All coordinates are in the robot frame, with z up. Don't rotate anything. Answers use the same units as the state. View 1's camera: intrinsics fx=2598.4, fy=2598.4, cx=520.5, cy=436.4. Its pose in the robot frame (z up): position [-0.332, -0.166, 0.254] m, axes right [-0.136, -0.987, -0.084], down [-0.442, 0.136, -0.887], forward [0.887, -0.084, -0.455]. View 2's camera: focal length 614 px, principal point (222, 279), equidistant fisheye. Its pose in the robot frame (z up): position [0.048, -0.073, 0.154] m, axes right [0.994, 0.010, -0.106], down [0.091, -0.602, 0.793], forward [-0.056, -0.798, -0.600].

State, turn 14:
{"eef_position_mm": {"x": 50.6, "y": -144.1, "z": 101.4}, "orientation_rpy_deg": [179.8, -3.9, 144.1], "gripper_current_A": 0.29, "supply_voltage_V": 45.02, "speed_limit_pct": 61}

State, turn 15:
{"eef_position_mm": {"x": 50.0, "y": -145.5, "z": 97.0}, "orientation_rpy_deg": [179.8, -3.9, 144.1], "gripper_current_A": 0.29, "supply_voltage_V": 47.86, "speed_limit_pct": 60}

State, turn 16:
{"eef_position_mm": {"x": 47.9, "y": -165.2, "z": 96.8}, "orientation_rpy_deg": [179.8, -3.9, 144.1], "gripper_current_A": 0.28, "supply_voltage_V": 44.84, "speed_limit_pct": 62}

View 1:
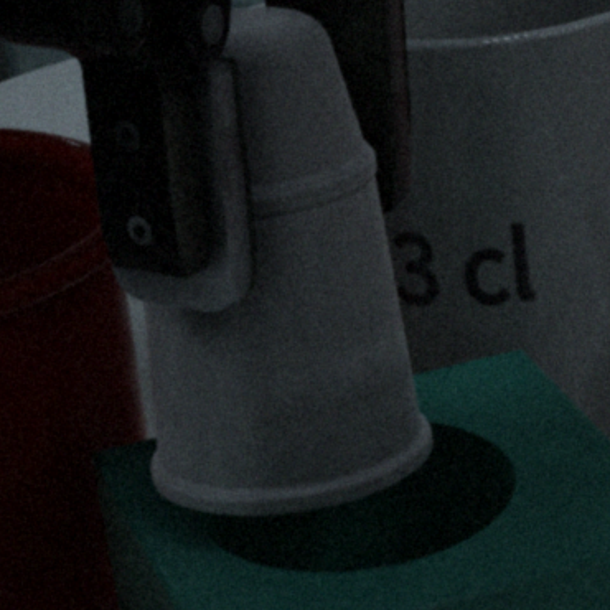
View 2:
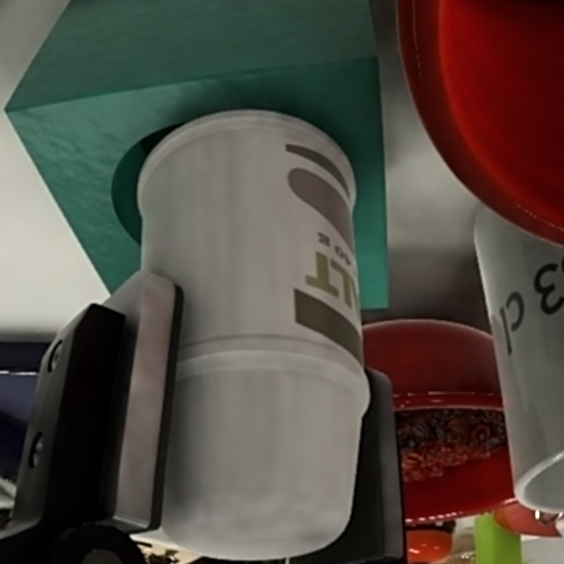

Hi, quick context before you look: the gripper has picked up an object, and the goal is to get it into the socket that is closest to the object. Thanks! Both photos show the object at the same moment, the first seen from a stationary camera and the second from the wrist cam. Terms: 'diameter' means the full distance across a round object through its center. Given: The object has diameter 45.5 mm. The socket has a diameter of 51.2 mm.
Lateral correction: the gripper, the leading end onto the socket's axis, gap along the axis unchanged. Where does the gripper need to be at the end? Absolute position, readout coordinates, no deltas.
{"x": 42.2, "y": -174.8, "z": 96.8}
